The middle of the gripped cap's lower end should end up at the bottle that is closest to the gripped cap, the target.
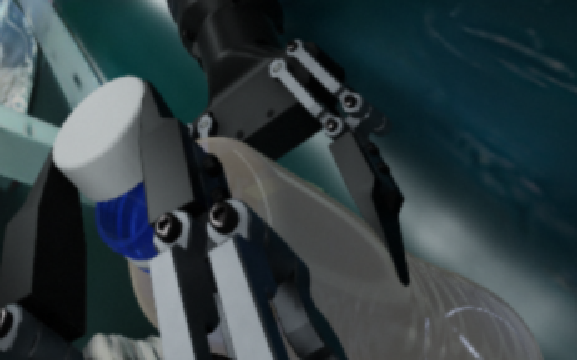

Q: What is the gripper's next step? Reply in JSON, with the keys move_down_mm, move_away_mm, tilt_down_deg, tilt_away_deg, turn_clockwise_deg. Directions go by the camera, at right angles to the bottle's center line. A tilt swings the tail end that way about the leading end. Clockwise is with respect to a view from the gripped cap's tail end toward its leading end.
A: {"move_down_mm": 12.6, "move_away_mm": 2.5, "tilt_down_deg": 18, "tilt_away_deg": -5, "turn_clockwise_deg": 0}
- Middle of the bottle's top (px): (126, 197)
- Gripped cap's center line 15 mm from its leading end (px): (96, 118)
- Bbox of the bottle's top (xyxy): [95, 151, 160, 247]
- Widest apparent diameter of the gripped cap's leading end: 120 px
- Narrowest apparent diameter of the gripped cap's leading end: 59 px
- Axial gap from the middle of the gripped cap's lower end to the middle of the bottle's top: 8.5 mm
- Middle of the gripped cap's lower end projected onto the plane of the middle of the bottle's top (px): (146, 160)
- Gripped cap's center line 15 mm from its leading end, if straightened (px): (90, 132)
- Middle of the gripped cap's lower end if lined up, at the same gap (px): (106, 188)
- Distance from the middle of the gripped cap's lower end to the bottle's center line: 12.9 mm
